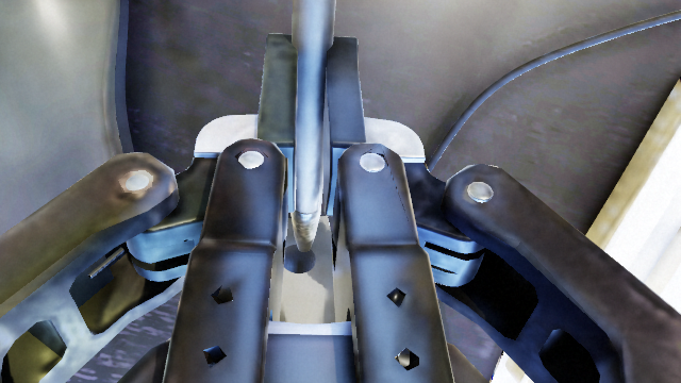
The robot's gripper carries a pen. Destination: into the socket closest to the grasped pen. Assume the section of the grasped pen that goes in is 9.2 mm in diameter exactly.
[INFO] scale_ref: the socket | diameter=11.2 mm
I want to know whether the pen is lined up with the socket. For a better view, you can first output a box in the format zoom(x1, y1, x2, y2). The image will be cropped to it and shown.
zoom(240, 180, 370, 310)
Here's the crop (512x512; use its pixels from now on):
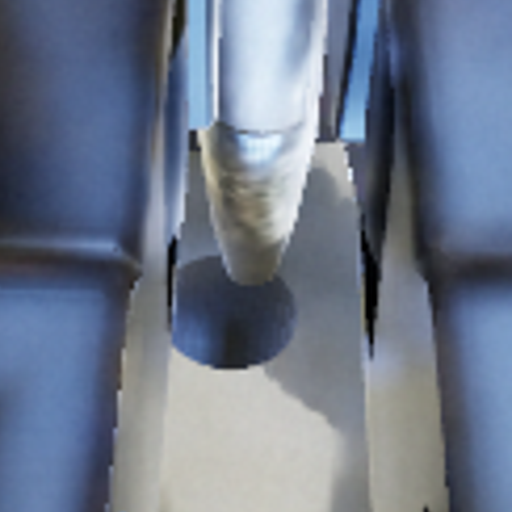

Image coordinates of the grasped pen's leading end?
[251, 266]

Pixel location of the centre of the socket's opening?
[227, 311]

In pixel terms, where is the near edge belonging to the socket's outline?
[217, 369]

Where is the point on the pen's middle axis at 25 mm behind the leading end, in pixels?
[260, 56]

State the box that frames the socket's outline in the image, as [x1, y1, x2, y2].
[156, 255, 297, 369]

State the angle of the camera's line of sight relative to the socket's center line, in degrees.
37°

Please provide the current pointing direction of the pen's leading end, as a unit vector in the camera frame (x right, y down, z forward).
[-0.07, 0.68, 0.73]

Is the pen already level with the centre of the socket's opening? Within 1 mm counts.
Yes

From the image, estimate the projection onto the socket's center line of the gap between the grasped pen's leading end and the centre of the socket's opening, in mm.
0.5 mm

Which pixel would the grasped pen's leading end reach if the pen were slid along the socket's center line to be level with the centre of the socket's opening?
[250, 271]

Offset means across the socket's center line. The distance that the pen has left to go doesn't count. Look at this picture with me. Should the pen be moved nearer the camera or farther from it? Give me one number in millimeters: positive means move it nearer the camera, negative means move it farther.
+4.3 mm

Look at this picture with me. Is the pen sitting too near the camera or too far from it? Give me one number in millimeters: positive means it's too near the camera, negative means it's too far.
-4.3 mm

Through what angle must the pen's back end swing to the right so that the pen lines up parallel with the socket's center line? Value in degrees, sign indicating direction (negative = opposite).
4

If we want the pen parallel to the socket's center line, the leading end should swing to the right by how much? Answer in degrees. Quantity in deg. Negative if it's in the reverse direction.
-4
